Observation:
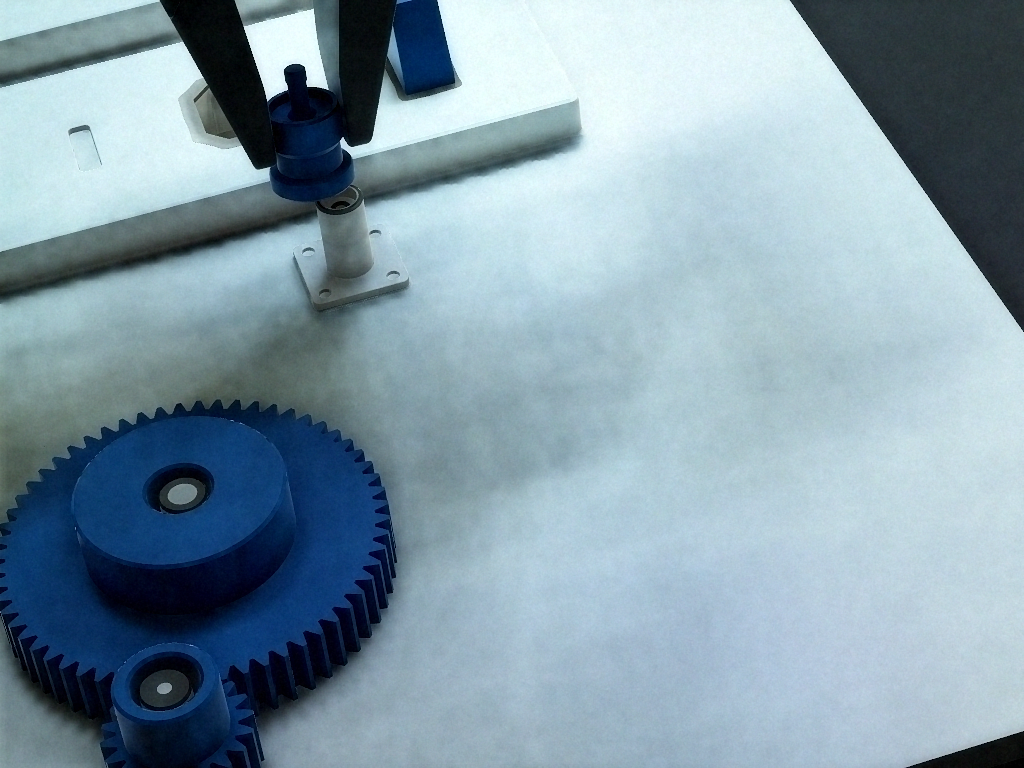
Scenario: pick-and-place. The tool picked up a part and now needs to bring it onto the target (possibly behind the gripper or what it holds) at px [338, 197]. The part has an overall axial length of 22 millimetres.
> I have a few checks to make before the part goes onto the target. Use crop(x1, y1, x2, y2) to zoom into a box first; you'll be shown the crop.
crop(210, 20, 430, 240)
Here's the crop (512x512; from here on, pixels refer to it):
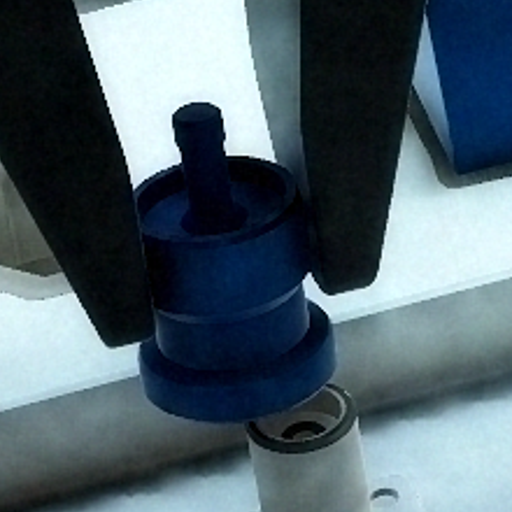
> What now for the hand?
Swing the part's upper end 7 deg nearer to the camera, pivoting on its bottom. Shift the part 3.8 mm to the right and 2.7 mm nearer to the camera. Then guide it straight on.
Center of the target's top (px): (299, 412)
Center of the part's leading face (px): (241, 375)
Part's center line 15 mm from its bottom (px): (210, 200)
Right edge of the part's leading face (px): (338, 359)
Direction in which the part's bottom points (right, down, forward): [0.11, 0.81, 0.57]
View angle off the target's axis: 52 deg
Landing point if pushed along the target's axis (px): (245, 399)
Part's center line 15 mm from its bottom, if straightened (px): (212, 213)
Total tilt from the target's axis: 7 deg
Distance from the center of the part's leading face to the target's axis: 4.7 mm
